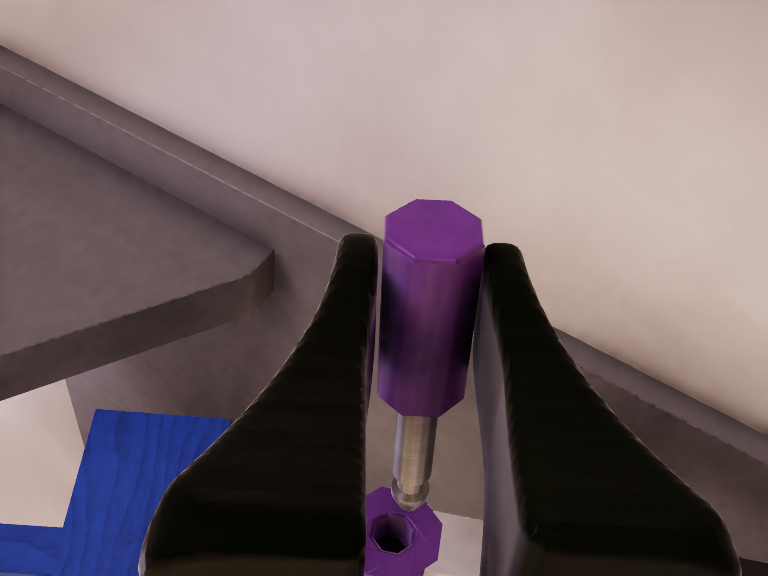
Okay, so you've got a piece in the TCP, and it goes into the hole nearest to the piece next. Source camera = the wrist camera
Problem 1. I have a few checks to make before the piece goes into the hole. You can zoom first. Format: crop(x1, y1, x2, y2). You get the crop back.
crop(310, 396, 490, 576)
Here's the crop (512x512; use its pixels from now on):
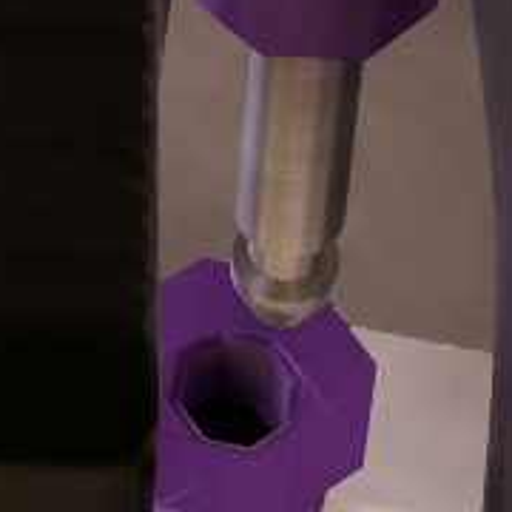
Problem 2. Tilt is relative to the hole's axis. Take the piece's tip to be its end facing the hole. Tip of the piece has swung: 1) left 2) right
2
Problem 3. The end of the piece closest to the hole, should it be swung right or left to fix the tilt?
It should be swung left.
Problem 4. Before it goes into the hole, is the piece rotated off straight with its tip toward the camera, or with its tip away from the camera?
It's rotated with its tip toward the camera.
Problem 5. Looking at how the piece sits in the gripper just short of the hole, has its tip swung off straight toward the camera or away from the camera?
Its tip has swung 5° toward the camera.
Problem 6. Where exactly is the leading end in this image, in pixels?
(281, 306)
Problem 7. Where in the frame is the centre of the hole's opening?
(236, 389)
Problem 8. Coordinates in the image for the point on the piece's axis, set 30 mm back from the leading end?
(305, 47)
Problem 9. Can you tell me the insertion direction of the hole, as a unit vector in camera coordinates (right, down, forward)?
[-0.09, 0.67, 0.73]
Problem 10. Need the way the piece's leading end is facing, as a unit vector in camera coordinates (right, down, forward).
[-0.04, 0.74, 0.67]
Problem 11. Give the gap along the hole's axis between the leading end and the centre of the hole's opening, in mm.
14 mm
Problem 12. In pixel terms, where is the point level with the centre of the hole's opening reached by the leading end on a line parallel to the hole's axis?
(261, 394)
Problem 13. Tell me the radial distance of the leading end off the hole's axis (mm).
2 mm
